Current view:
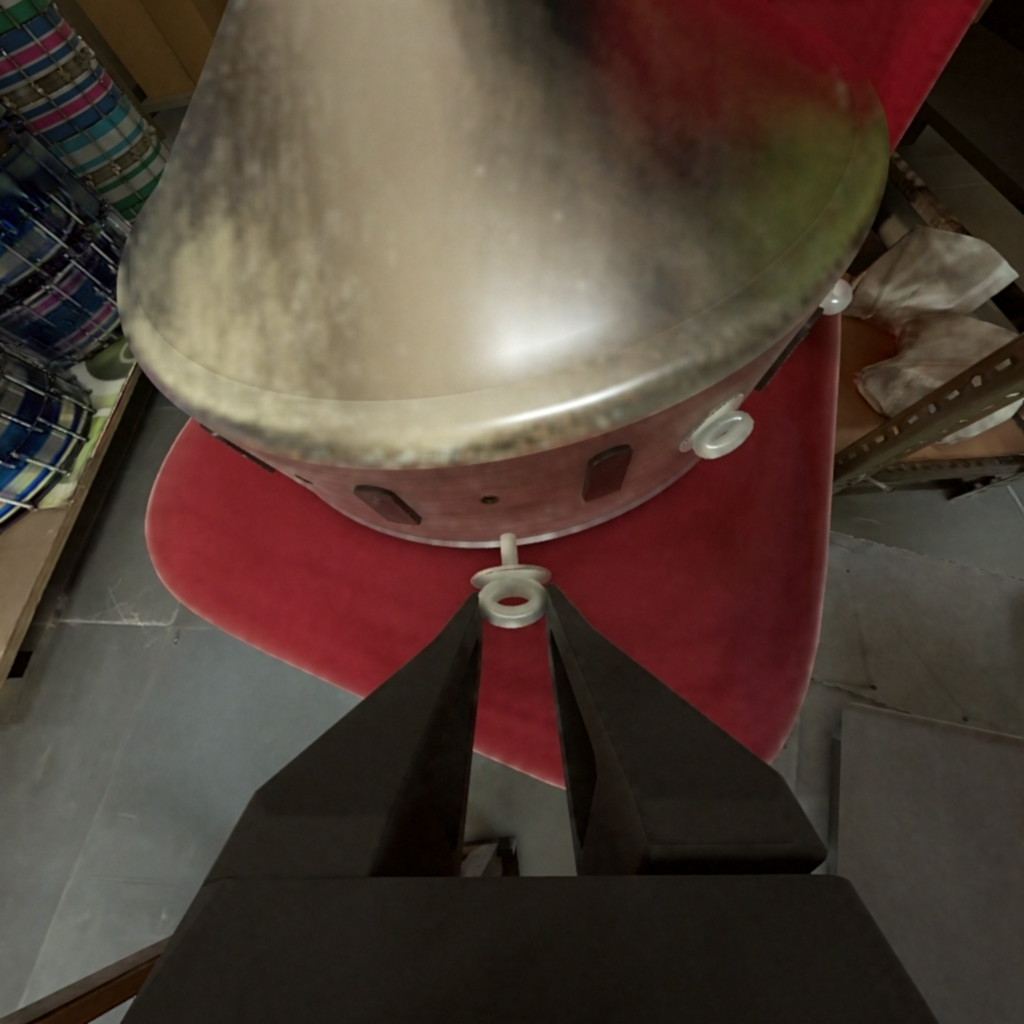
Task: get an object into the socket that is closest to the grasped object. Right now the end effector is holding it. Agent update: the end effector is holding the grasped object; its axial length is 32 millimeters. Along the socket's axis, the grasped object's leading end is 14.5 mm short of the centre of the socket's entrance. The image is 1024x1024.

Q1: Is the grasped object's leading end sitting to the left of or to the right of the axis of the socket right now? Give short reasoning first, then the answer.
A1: Leading end at [508, 536], socket at [489, 500]
Gap along the axis ≈ 14.5 mm
Pushed straight in, it lands at [505, 499]
Its miss has a component of 15.8 px right
Scale that way ≈ 2.63 px/mm
Offset = 15.8 / 2.63 = 6.0 mm
So: Right
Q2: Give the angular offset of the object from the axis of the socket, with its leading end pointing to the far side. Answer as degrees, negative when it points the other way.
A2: 5
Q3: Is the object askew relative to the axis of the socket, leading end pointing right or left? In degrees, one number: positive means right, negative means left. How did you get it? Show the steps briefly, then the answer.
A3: Leading end at [508, 536]
30 mm back along its center line: [514, 622]
If it were straight, that would be at [514, 623]
The difference has a component of 0.6 px right
At about 3.07 px/mm, that's 0.6 / 3.07 = 0.2 mm
Its back end leans asin(0.2 / 30) = 0° that way
So: 0
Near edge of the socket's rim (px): [489, 497]
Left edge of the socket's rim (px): [481, 501]
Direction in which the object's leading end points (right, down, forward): [-0.08, -0.89, 0.45]
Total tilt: 5°
